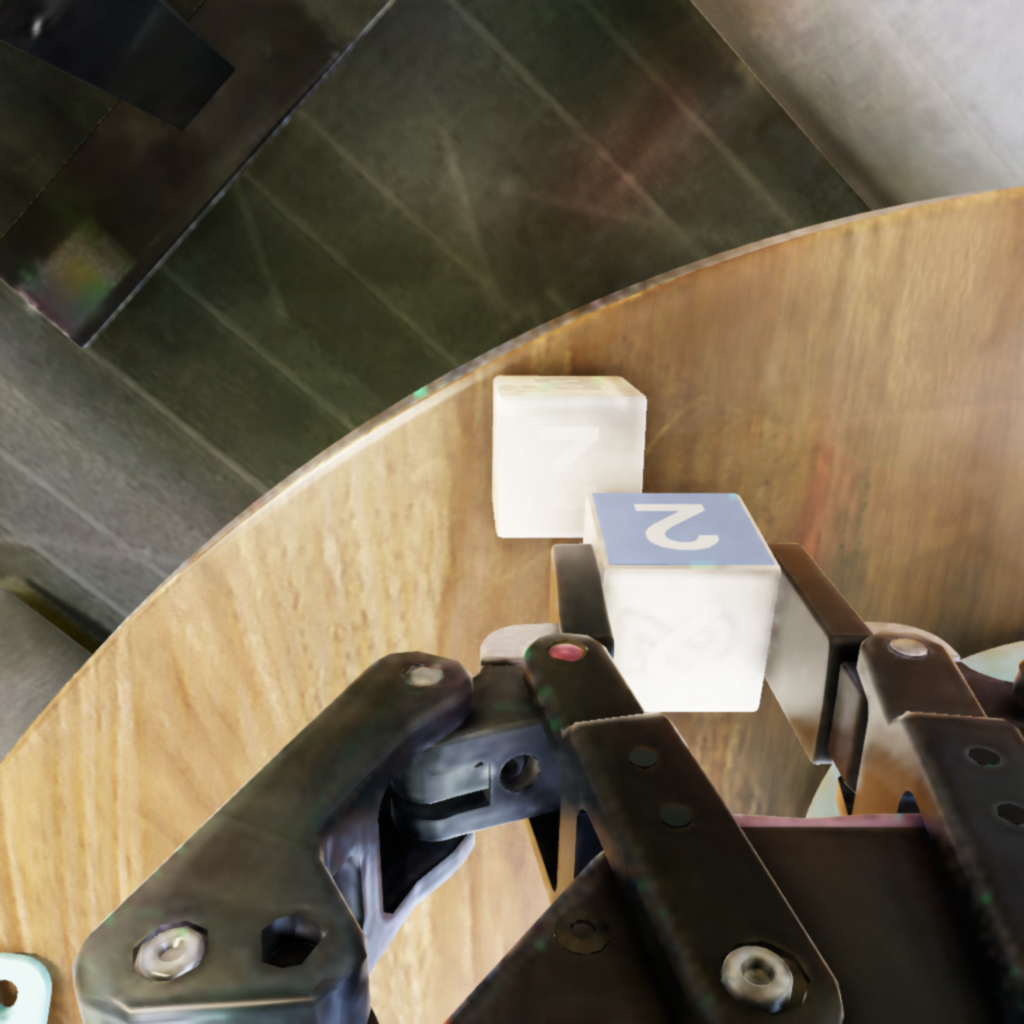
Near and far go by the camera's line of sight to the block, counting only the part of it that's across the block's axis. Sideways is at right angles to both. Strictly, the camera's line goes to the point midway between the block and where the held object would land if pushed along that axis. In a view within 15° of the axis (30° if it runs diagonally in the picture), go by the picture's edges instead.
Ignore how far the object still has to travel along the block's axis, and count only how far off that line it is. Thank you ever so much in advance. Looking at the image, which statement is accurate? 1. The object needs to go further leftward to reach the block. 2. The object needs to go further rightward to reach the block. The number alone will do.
1
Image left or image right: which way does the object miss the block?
Image right
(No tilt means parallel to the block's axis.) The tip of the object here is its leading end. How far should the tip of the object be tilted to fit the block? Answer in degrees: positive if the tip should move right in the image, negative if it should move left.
-6°
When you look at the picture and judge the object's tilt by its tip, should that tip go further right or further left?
The tip should go further left.
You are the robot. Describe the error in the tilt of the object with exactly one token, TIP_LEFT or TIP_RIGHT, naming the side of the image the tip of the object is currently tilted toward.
TIP_RIGHT
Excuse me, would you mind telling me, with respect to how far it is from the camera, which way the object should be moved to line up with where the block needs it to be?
Nearer the camera
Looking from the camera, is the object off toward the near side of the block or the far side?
Far side
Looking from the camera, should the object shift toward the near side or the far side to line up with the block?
Near side
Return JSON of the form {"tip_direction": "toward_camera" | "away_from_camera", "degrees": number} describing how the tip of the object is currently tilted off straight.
{"tip_direction": "toward_camera", "degrees": 9}
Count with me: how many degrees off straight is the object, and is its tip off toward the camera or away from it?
9 degrees, toward the camera.
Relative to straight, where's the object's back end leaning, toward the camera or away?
It's leaning away from the camera.
